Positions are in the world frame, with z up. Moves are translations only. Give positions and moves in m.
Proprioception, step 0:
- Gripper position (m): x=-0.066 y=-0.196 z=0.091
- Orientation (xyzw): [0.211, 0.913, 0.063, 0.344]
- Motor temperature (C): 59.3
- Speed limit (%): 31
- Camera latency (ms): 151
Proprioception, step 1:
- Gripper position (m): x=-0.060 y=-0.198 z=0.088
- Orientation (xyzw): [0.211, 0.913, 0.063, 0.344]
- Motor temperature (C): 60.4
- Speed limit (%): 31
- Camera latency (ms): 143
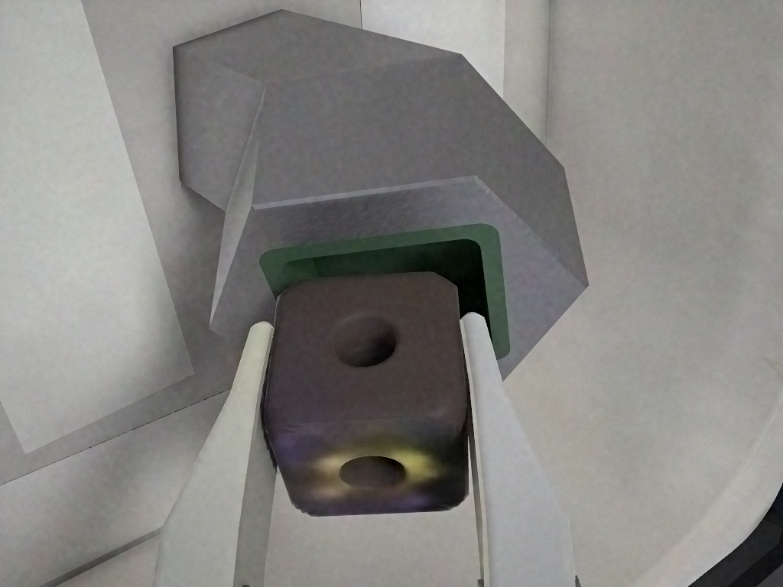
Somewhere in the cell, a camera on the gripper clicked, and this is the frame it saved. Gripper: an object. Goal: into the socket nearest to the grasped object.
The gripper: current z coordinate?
0.088 m

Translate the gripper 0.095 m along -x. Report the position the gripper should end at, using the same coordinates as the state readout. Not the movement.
x=-0.155 y=-0.198 z=0.088
